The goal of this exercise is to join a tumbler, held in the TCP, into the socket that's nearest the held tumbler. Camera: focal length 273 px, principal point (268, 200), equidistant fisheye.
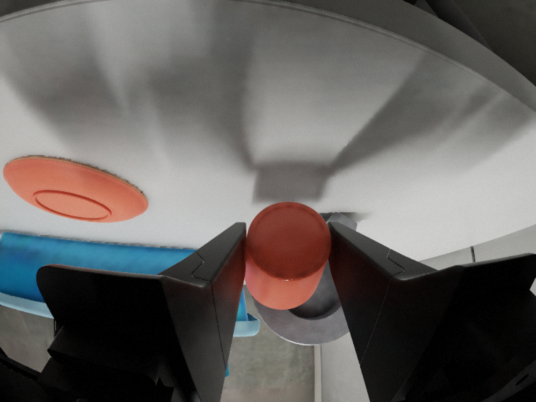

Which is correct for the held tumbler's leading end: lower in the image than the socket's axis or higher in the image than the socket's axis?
higher
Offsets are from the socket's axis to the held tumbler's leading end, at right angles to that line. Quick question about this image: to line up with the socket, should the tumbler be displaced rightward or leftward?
It should be displaced rightward.
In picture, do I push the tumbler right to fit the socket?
Yes
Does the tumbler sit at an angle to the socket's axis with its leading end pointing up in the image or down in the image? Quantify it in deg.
down, 8 degrees
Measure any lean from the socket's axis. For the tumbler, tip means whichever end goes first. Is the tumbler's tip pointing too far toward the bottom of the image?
Yes
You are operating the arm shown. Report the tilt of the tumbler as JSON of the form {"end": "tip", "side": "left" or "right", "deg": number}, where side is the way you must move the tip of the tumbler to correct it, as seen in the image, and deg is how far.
{"end": "tip", "side": "left", "deg": 2}
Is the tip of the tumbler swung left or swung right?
It's swung right.
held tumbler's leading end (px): (282, 272)
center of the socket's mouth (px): (313, 284)
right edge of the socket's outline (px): (348, 282)
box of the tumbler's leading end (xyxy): [244, 237, 319, 309]
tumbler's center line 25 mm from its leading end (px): (284, 259)
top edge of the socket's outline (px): (312, 249)
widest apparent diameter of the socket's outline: 71 px
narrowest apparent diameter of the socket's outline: 70 px
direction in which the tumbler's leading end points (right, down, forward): [0.00, 0.47, 0.88]
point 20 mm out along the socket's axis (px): (320, 282)
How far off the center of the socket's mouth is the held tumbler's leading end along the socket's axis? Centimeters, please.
Hard to tell from nearly end-on: roughly 1.90 to 3.70 cm. A side view would settle it.
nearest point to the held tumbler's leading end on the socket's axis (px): (322, 282)
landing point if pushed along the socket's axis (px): (278, 275)
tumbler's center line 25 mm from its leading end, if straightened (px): (286, 267)
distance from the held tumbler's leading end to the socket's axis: 2.28 cm
